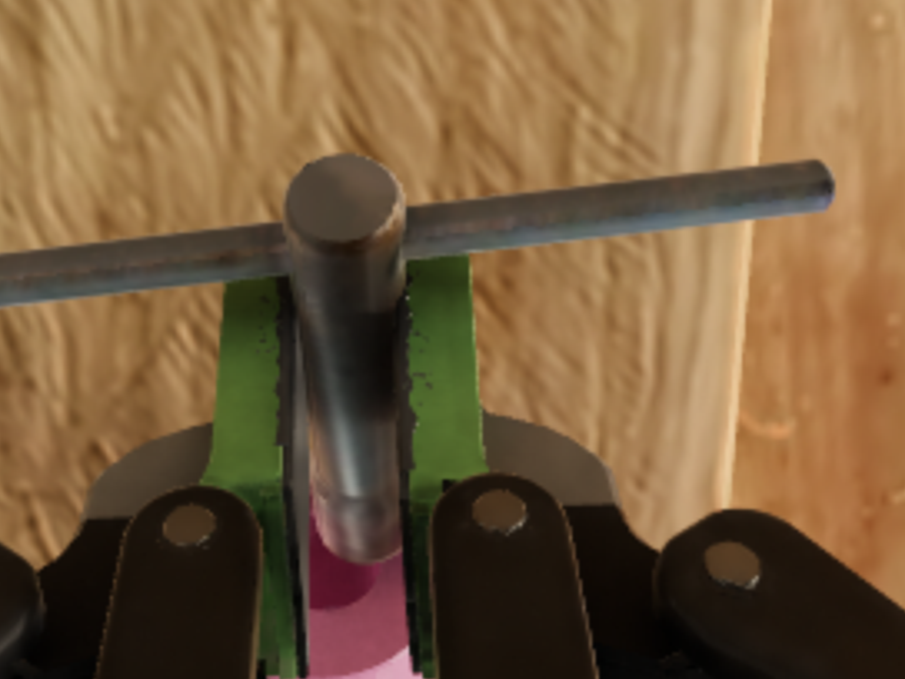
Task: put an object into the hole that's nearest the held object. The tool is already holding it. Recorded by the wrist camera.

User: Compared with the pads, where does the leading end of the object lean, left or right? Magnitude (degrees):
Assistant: 0°
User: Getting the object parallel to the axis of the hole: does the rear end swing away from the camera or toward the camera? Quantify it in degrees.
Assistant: Away, 12°
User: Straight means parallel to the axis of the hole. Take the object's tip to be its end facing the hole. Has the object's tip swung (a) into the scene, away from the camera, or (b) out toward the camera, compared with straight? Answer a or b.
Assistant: a
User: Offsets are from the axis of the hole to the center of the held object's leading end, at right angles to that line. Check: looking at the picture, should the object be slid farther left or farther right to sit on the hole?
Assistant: Farther left
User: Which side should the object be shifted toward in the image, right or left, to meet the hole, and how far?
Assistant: Left, 6.1 mm
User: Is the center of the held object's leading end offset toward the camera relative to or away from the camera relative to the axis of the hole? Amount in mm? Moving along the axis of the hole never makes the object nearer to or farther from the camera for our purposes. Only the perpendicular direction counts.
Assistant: Away, 4.4 mm
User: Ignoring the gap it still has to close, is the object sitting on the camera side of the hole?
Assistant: No
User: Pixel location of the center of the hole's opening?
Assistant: [326, 560]
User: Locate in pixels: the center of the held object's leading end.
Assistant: [366, 516]
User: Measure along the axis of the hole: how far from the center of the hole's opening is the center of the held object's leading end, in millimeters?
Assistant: 3.0 mm
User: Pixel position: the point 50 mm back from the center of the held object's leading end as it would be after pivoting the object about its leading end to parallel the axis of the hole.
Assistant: [350, 265]
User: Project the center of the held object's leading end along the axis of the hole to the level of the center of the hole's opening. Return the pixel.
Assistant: [366, 529]
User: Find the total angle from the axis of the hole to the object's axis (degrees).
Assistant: 12°
